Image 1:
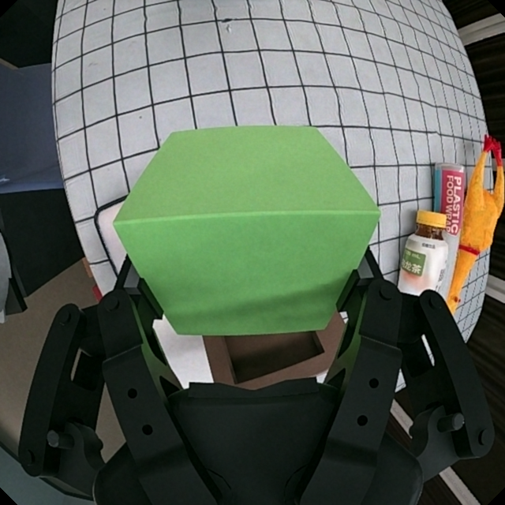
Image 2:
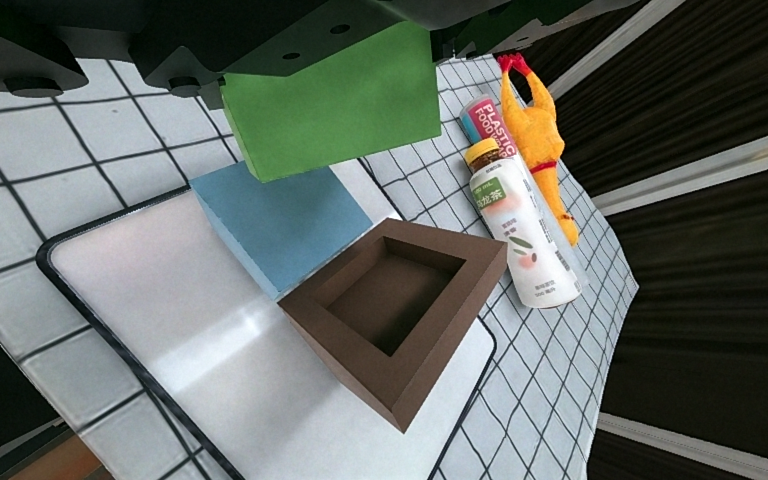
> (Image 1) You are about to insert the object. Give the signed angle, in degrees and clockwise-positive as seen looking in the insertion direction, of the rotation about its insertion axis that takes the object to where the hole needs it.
-14.7°
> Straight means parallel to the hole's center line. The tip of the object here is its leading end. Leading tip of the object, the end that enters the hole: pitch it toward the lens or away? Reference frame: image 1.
Away
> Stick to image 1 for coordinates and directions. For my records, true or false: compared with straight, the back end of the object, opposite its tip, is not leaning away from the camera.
False
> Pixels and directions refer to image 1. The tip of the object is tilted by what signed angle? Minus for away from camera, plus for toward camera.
+3.8°
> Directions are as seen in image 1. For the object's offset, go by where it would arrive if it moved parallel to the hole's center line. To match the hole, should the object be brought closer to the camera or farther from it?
Closer
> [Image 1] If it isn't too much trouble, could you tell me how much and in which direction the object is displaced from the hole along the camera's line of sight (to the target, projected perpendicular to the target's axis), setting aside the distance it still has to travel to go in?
3.9 mm away from the camera
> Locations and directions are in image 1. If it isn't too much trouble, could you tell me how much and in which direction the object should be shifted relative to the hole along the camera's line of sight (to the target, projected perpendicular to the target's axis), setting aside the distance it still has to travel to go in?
3.9 mm toward the camera
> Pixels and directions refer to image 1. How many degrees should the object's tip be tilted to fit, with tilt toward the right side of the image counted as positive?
7.0°
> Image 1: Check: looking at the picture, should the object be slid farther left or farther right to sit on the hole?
Farther right
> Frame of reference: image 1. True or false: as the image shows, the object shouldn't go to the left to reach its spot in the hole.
True
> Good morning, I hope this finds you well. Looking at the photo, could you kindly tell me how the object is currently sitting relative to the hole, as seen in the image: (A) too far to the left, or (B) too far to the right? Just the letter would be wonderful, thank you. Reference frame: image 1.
A
